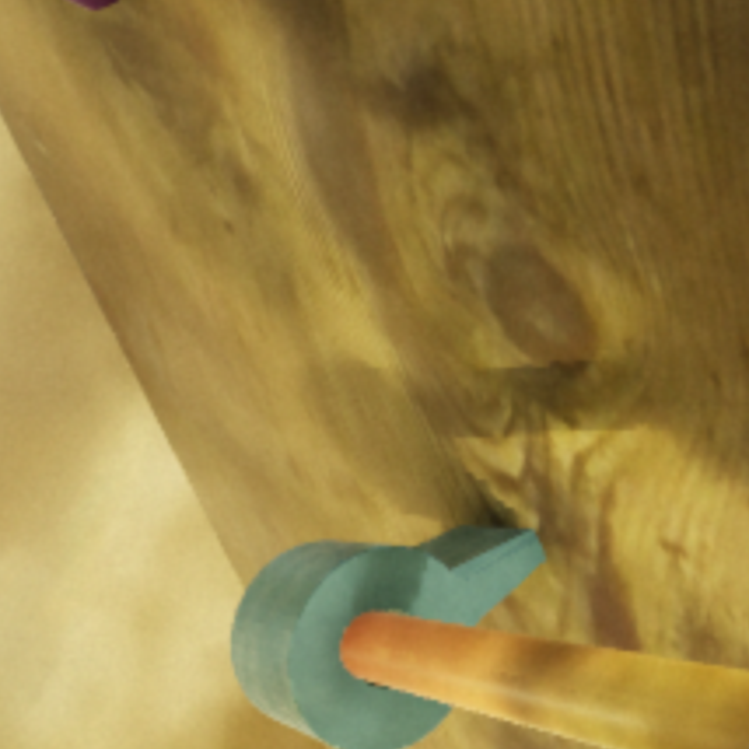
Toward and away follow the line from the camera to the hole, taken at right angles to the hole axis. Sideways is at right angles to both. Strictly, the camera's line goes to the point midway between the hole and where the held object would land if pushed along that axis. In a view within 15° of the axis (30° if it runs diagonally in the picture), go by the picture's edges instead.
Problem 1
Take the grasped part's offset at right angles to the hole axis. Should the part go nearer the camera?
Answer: No
